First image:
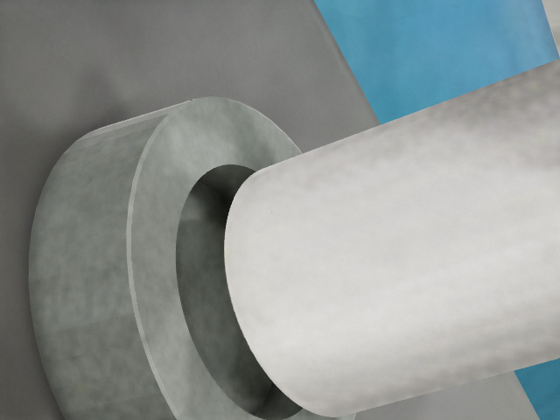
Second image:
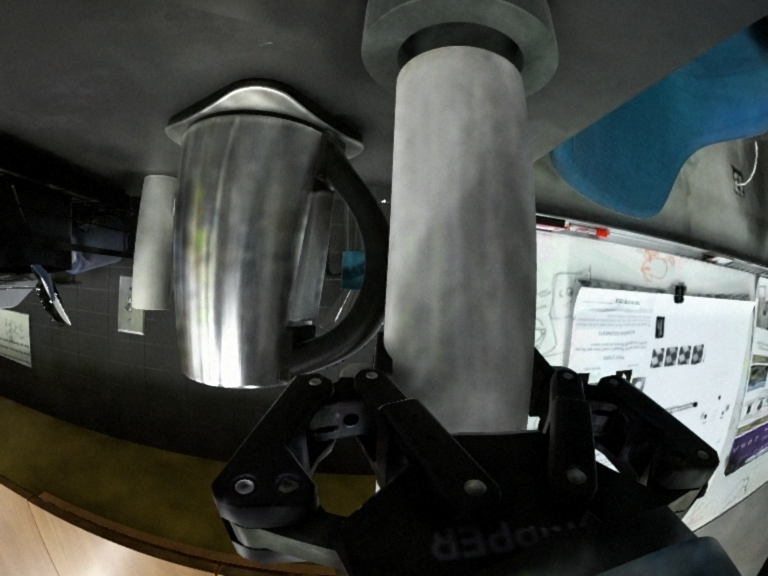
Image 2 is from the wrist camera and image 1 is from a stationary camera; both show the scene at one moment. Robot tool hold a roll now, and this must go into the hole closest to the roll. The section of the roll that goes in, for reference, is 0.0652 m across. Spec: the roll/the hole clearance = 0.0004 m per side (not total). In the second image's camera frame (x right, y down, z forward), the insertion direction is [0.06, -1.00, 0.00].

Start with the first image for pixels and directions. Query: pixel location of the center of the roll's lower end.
x=305, y=291

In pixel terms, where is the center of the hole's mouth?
x=255, y=291

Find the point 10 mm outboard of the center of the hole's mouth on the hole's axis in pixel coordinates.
x=287, y=283

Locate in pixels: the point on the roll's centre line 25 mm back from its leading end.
x=385, y=264

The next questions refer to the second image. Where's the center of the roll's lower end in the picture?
x=459, y=86

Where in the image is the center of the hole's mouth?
x=460, y=63

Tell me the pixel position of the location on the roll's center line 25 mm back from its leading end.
x=461, y=126

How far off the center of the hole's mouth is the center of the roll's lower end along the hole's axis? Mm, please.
13 mm

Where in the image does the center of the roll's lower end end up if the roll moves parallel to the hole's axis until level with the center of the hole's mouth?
x=459, y=66

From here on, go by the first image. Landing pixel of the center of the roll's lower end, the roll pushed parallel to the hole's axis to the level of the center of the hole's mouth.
x=262, y=301

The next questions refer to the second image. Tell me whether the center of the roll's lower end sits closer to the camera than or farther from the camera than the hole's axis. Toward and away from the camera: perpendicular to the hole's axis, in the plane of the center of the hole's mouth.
farther

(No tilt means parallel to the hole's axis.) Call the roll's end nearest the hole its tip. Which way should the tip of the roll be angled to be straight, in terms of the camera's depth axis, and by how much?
Toward the camera, 4°

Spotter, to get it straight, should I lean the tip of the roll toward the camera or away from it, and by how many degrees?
Toward the camera, 4°

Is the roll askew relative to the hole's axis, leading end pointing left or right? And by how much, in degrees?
2 degrees left

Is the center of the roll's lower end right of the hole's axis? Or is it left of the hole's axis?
left

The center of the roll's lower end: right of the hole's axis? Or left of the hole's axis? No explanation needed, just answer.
left

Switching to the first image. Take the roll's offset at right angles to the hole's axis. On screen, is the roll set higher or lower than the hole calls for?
lower
